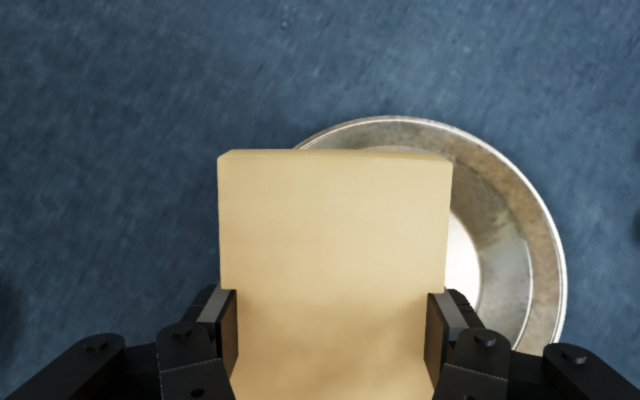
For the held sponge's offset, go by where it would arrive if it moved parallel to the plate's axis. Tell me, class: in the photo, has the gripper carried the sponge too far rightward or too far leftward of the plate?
It has carried it too far leftward.
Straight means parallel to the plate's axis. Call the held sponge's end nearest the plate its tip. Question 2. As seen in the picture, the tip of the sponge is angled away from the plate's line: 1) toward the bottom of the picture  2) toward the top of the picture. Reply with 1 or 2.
2
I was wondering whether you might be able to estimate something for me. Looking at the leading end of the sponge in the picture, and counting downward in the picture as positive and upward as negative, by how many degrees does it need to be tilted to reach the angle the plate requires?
+12°
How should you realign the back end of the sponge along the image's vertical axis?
Tilt it up
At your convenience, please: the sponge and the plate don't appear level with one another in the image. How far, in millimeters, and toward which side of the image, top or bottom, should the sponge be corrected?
Toward the bottom, 0.9 mm
